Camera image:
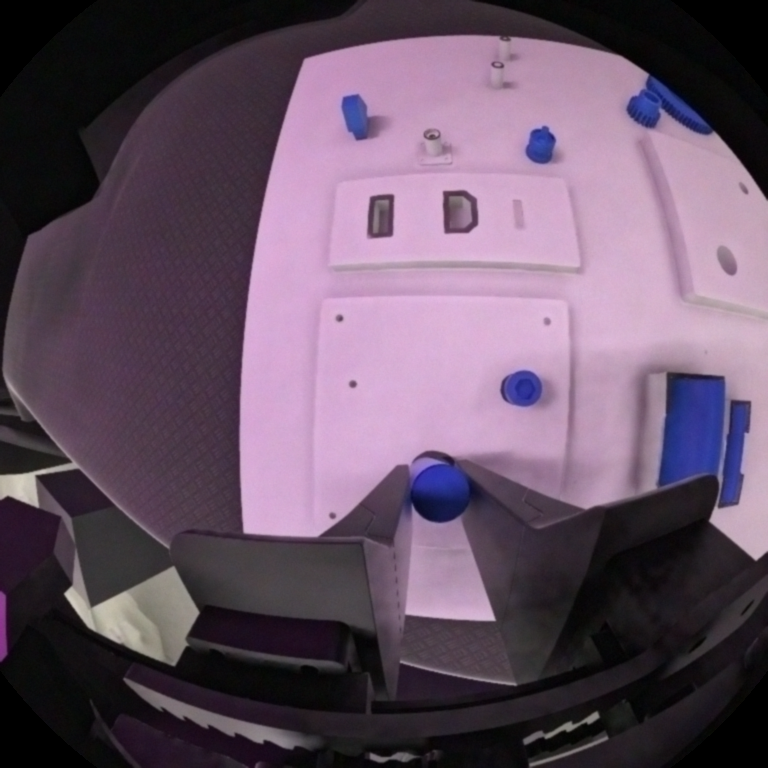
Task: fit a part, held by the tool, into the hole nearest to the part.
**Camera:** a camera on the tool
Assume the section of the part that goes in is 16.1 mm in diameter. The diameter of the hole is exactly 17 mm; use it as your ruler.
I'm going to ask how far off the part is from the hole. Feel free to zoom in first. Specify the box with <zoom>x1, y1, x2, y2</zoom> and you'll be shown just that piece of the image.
<zoom>350, 420, 490, 560</zoom>
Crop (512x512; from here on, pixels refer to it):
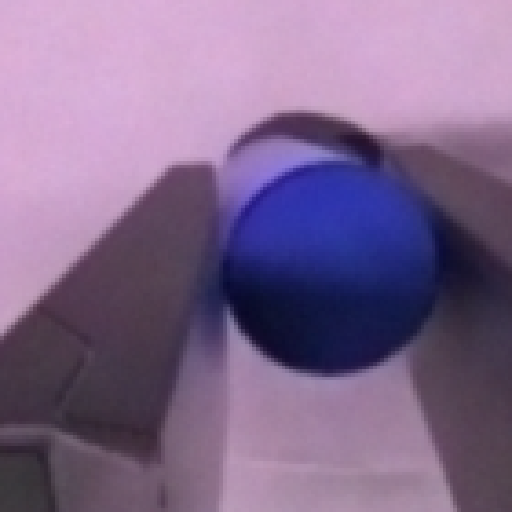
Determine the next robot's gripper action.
Swing the part's back end 10° left and 9° down in the image, pivoting on its leading end. Move the part 3.1 mm right and 0.5 mm down in the image. Then slide it straight in.
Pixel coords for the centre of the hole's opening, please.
(307, 206)
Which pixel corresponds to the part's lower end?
(278, 207)
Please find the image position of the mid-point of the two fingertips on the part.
(283, 210)
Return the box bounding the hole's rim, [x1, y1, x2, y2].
[233, 134, 381, 276]
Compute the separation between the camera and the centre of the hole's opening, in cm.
14.0 cm
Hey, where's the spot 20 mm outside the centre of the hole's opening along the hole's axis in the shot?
(292, 255)
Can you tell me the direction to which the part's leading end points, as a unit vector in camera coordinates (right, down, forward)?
[0.05, 0.18, 0.98]
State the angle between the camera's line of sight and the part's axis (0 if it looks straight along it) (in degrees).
7°
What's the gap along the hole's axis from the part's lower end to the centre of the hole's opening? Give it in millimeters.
Unclear when looking along the axis: about 0 to 14 mm. A side view would settle it.
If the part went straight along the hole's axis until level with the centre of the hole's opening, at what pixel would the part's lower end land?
(280, 201)
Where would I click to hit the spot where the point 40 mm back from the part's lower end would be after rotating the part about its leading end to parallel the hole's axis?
(230, 326)
